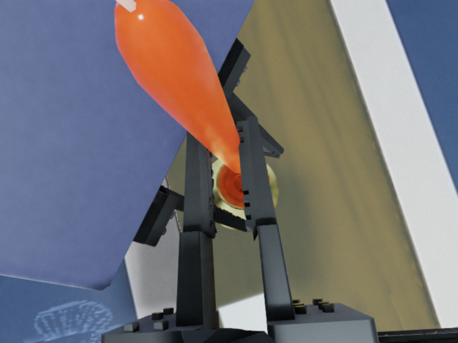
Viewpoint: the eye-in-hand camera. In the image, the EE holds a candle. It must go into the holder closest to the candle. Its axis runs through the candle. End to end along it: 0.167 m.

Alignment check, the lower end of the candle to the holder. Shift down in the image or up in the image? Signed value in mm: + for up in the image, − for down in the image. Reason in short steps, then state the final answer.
Leading end at (238, 164), holder at (243, 181)
Gap along the axis ≈ 4.5 mm
Pushed straight in, it lands at (238, 165)
Its miss has a component of 16.6 px up in the image
Scale that way ≈ 1.55 px/mm
Offset = 16.6 / 1.55 = 10.7 mm
So: -10.7
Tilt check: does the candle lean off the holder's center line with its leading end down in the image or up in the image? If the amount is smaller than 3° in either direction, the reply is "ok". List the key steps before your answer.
Leading end at (238, 164)
50 mm back along its center line: (232, 154)
If it were straight, that would be at (241, 146)
The difference has a component of 8.4 px down in the image
At about 2.11 px/mm, that's 8.4 / 2.11 = 4.0 mm
Its tail end leans asin(4.0 / 50) = 5° that way, so its leading end points up in the image
So: up
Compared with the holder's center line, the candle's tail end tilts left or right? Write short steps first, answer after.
Leading end at (238, 164)
50 mm back along its center line: (232, 154)
If it were straight, that would be at (241, 146)
The difference has a component of 9.3 px left
At about 2.16 px/mm, that's 9.3 / 2.16 = 4.3 mm
Its tail end leans asin(4.3 / 50) = 5° that way, so its leading end points right
So: left
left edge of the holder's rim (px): (219, 182)
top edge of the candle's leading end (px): (238, 155)
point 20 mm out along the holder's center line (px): (244, 178)
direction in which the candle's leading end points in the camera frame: [0.09, 0.06, 0.99]
